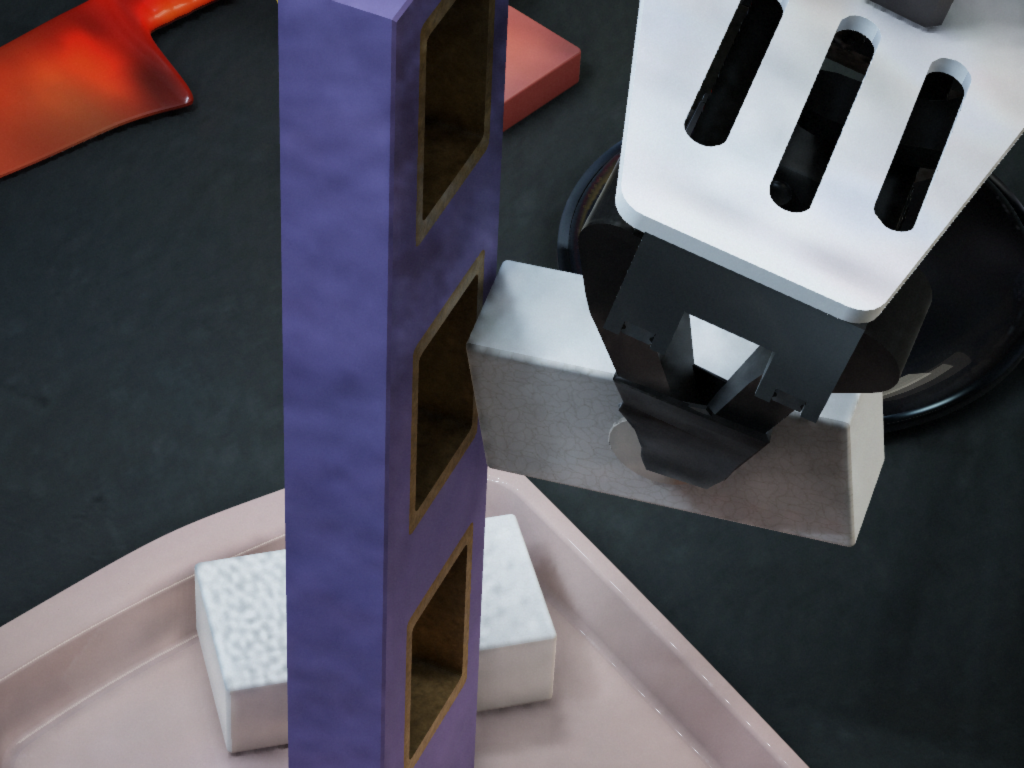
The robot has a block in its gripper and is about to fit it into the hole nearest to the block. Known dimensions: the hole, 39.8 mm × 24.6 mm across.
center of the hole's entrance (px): (446, 393)
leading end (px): (494, 364)
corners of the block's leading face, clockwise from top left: (503, 256), (523, 381), (485, 469), (463, 345)
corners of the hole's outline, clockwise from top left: (478, 271), (472, 427), (415, 514), (418, 358)
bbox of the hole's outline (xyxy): [415, 271, 478, 514]
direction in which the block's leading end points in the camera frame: [-0.94, -0.20, 0.28]
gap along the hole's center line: 3.0 mm
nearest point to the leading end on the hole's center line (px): (461, 399)
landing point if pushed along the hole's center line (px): (479, 359)
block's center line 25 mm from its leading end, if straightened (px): (619, 407)
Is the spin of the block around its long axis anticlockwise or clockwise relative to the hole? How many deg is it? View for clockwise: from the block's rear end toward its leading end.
9° anticlockwise
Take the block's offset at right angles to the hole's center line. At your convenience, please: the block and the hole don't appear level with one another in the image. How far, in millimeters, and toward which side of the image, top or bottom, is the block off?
Toward the top, 7.9 mm
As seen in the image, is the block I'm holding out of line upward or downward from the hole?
upward
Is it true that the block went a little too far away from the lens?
Yes
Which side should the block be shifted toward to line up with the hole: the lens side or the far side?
the lens side
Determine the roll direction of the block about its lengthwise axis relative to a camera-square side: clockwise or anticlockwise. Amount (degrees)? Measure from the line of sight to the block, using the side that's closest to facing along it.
36° clockwise
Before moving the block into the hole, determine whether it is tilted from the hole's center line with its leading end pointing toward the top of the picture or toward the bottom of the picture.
down
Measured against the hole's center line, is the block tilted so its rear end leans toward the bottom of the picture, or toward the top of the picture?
up
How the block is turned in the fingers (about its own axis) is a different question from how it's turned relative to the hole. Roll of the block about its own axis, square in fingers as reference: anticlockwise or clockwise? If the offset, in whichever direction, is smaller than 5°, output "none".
anticlockwise
